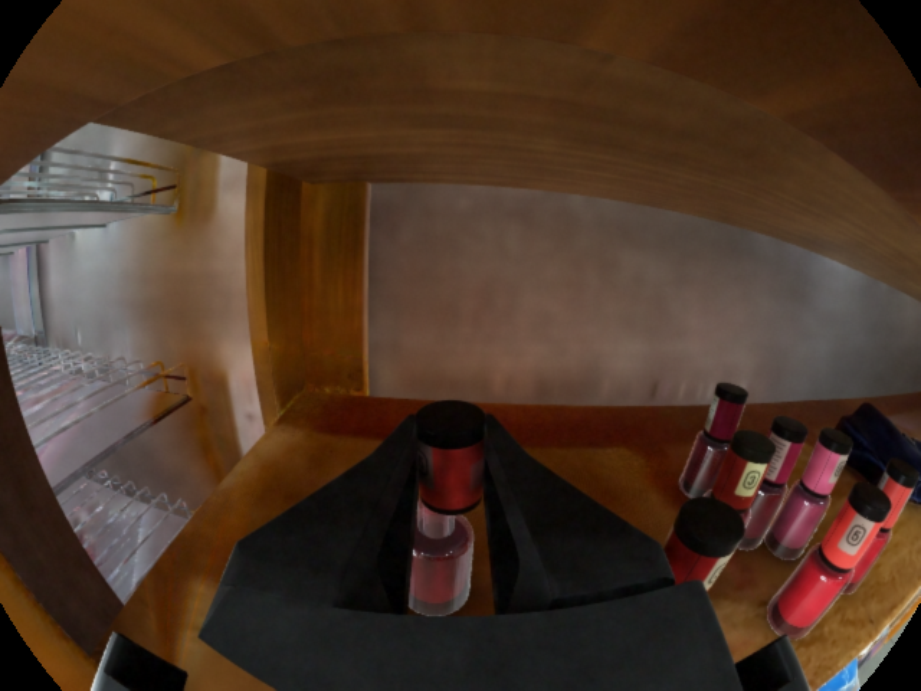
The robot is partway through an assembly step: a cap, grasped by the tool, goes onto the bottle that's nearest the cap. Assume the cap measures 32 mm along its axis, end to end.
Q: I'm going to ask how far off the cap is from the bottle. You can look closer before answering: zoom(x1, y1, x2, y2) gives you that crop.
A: zoom(370, 400, 530, 560)
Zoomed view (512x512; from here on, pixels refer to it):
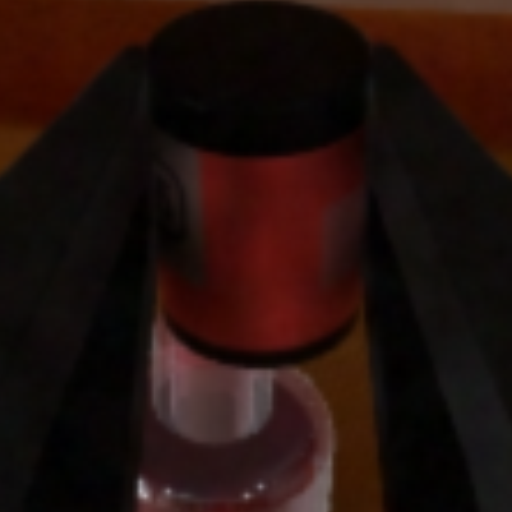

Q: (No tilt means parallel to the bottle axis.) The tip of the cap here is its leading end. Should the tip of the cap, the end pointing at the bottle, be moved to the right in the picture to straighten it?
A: No

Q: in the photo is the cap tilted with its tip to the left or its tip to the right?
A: right

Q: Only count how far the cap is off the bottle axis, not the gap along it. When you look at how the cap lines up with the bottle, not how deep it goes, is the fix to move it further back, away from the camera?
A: No

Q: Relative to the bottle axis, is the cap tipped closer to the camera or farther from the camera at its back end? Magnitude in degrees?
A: Closer, 1°
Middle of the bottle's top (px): [214, 329]
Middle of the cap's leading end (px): [261, 301]
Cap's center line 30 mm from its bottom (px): [258, 62]
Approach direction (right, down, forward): [-0.06, 0.96, 0.28]
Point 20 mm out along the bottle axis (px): [220, 177]
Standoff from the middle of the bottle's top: 2.1 mm
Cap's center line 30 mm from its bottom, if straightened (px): [275, 59]
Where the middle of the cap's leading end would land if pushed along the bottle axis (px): [260, 315]
